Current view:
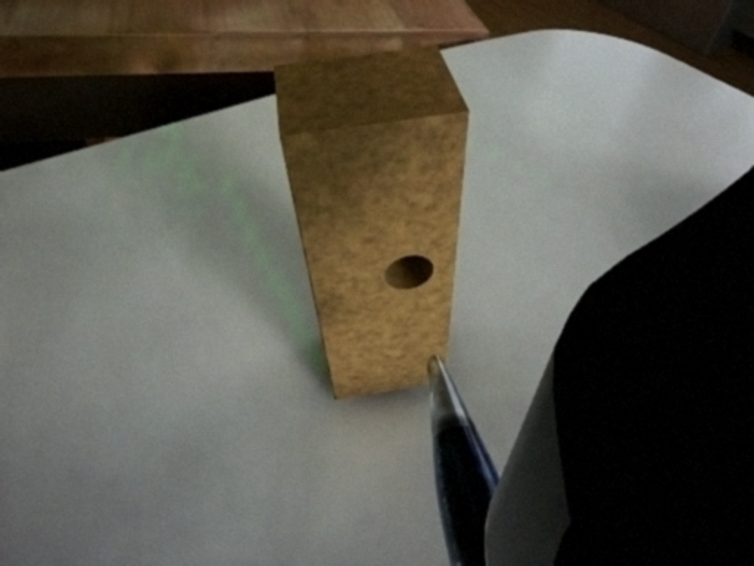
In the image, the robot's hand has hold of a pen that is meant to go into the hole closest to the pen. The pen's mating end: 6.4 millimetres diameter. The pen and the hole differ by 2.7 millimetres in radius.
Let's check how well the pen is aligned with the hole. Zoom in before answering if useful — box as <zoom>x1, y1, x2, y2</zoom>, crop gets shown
<zoom>240, 180, 570, 510</zoom>
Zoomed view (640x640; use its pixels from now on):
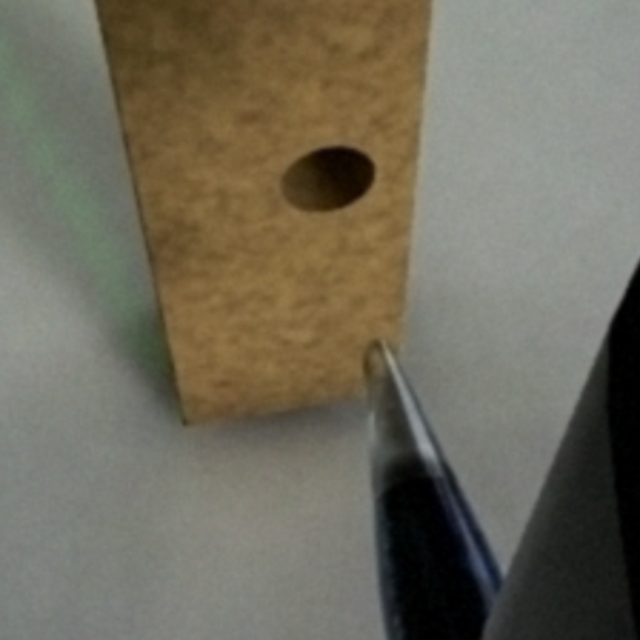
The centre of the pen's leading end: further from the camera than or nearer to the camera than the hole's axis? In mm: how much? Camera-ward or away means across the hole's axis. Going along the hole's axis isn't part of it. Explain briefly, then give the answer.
Leading end at [375, 345], hole at [328, 180]
Gap along the axis ≈ 25.8 mm
Pushed straight in, it lands at [326, 166]
Its miss has a component of 13.6 px nearer to the camera
Scale that way ≈ 5.4 px/mm
Offset = 13.6 / 5.4 = 2.5 mm
Answer: nearer, 2.5 mm
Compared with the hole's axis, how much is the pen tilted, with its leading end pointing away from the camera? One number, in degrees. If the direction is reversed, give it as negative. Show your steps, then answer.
If it were straight, the pen would be seen about 58° from end-on
It's seen about 52° from end-on
Its back end leans 58 - 52 = 6° nearer to the camera, so its leading end points further from the camera
Answer: 6
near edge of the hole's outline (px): [319, 149]
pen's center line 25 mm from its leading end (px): [433, 563]
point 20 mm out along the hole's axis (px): [364, 313]
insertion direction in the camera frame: [-0.16, -0.74, 0.65]
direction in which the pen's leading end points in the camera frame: [-0.13, -0.67, 0.73]
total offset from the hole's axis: 2.5 mm
